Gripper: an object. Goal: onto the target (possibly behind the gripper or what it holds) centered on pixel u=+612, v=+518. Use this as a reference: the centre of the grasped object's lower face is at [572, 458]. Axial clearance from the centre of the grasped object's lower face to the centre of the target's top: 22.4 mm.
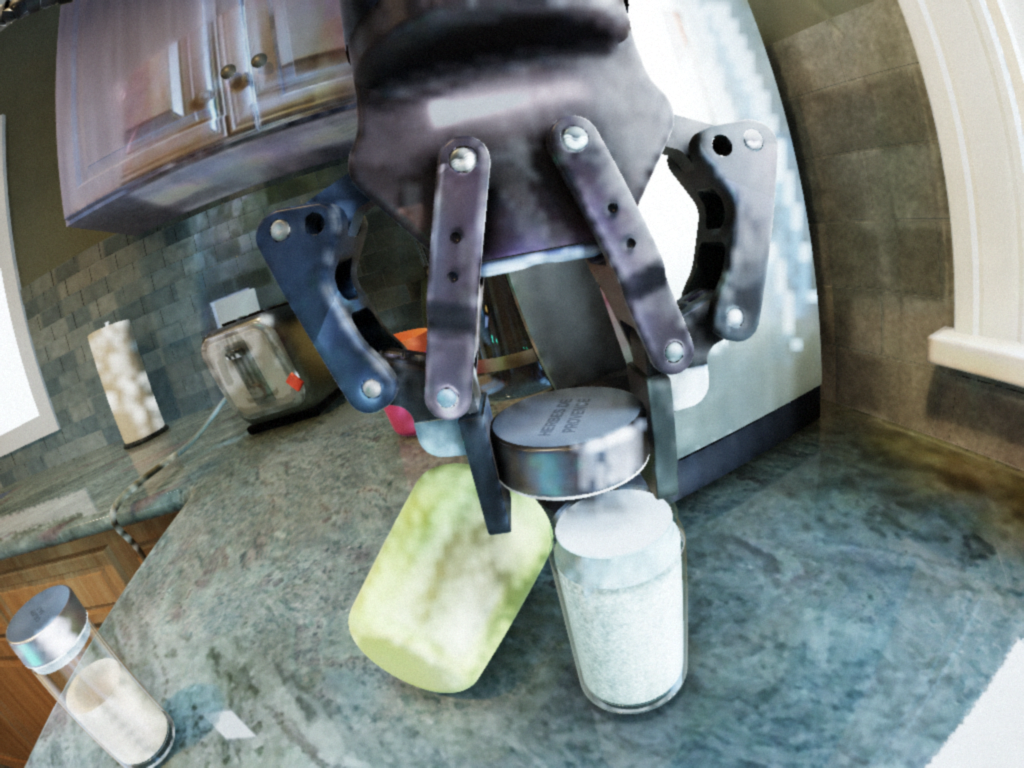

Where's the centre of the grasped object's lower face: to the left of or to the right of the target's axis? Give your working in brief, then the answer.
Lower end at [572, 458], target at [612, 518]
Gap along the axis ≈ 22.4 mm
Pushed straight on, it lands at [585, 520]
Its miss has a component of 27.9 px to the left
Scale that way ≈ 3.24 px/mm
Offset = 27.9 / 3.24 = 8.6 mm
So: left
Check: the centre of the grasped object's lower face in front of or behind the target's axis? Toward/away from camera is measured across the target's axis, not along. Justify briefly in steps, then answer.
Lower end at [572, 458], target at [612, 518]
Gap along the axis ≈ 22.4 mm
Pushed straight on, it lands at [585, 520]
Its miss has a component of 2.3 px away from the viewer
Scale that way ≈ 1.84 px/mm
Offset = 2.3 / 1.84 = 1.2 mm
So: behind
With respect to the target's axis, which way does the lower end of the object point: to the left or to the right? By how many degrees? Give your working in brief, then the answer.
Lower end at [572, 458]
10 mm back along its center line: [568, 427]
If it were straight, that would be at [566, 427]
The difference has a component of 2.0 px to the right
At about 3.56 px/mm, that's 2.0 / 3.56 = 0.6 mm
Its top leans asin(0.6 / 10) = 3° that way, so its lower end points to the left
So: left, 3°
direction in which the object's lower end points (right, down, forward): [0.18, 0.94, 0.29]
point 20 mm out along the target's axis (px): [603, 462]
